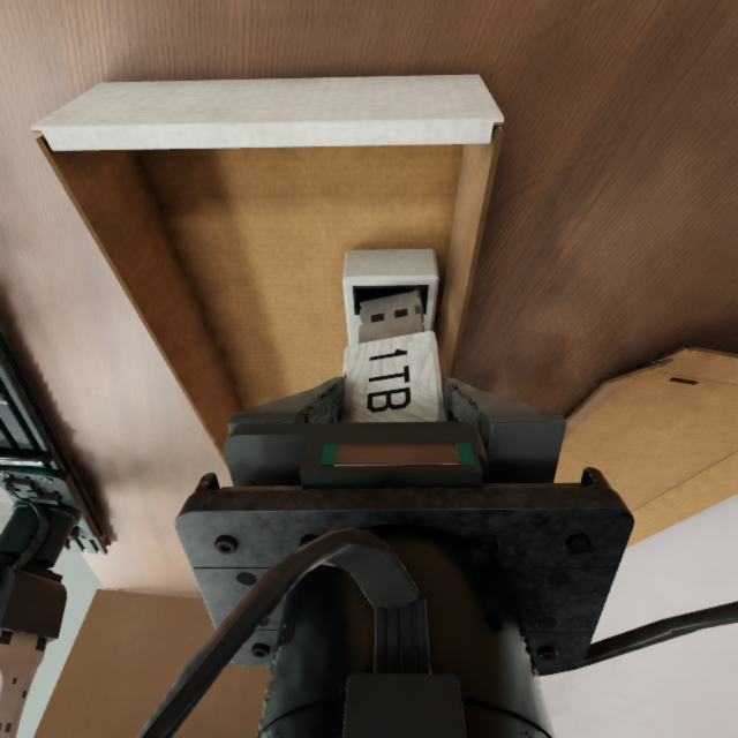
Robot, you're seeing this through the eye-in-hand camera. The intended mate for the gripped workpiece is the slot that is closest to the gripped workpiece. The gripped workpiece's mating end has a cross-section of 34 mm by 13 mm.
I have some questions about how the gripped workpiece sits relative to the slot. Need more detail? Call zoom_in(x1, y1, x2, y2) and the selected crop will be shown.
zoom_in(260, 240, 480, 460)
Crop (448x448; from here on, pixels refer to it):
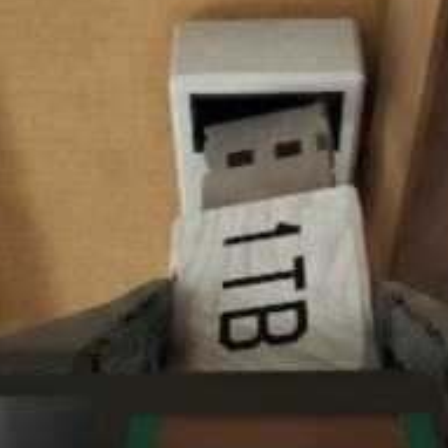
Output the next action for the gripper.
Roll the gripped workpiece 13.6° clockwise, as seen from its rear end. Then slide it straight in.
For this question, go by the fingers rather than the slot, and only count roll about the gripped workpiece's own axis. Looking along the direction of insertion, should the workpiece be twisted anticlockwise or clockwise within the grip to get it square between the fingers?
clockwise
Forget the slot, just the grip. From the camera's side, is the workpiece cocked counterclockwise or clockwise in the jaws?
counterclockwise
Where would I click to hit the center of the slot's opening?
[266, 123]
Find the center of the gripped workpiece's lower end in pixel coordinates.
[268, 128]
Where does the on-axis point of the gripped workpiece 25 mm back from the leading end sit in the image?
[270, 189]
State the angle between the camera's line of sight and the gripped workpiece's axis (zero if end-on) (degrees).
39.6
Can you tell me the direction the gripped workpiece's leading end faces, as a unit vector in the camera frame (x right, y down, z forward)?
[0.02, -0.75, 0.66]
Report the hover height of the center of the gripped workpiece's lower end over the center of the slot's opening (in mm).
2.2
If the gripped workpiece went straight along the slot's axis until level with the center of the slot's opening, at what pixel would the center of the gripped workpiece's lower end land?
[268, 123]
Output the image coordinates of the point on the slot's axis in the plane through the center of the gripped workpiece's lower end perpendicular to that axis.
[266, 128]
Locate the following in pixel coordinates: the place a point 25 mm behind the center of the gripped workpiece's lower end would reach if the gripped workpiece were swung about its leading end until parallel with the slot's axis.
[269, 189]
